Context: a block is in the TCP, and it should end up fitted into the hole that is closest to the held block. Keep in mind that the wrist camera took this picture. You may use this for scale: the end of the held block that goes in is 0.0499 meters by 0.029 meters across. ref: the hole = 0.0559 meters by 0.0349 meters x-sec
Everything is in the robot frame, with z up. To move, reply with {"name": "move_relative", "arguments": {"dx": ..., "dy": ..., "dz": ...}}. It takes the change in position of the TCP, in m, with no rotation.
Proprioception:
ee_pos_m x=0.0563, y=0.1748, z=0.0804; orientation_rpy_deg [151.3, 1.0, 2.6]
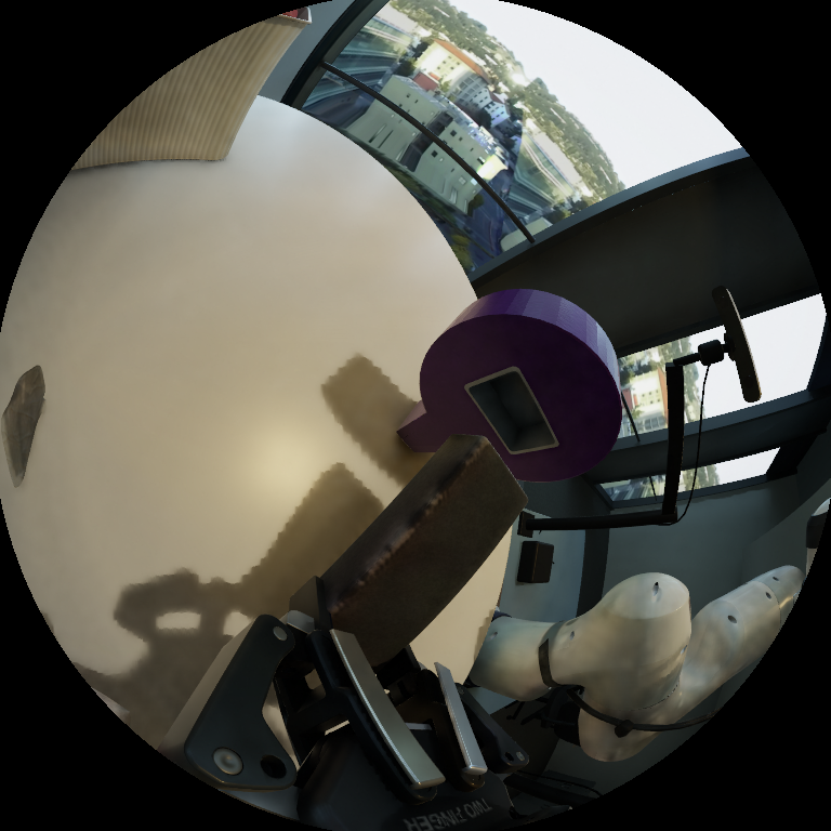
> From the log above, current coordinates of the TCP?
x=0.0563, y=0.1748, z=0.0804
